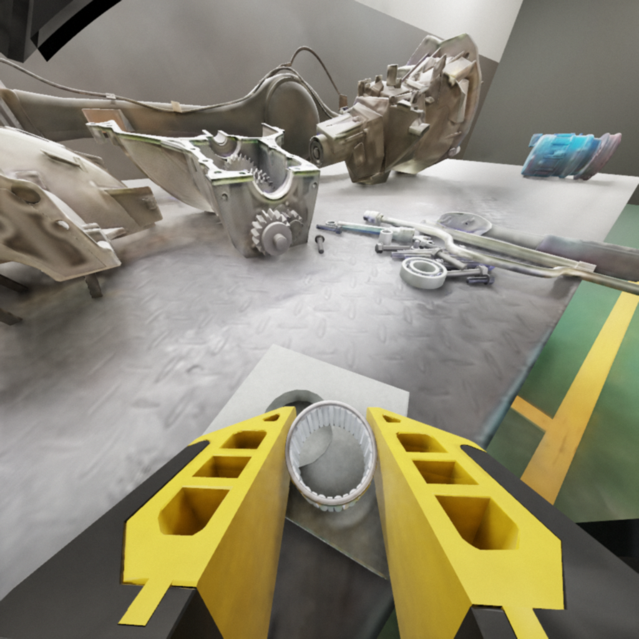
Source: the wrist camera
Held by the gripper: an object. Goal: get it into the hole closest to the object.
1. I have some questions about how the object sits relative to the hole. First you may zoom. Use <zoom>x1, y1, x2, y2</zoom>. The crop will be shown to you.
<zoom>180, 299, 520, 639</zoom>
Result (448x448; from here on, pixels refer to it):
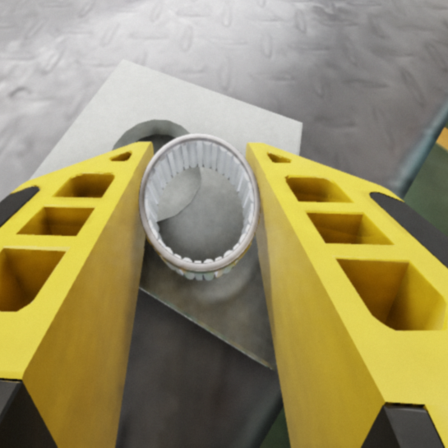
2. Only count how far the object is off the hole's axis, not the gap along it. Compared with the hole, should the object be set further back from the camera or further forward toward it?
Further back
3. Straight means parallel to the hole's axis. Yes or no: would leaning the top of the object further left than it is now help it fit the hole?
no
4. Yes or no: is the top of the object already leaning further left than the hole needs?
yes
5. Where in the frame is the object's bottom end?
(200, 214)
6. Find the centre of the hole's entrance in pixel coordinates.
(155, 163)
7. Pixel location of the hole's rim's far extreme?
(155, 119)
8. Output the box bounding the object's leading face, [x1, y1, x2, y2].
[151, 162, 250, 281]
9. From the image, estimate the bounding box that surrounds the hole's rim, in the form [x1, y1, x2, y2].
[106, 119, 202, 221]
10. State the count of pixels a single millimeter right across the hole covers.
2.7
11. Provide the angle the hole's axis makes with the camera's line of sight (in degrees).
21°
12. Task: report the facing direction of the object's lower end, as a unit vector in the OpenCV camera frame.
[0.06, 0.74, 0.67]
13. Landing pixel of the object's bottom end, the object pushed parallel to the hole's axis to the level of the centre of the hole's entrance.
(199, 217)
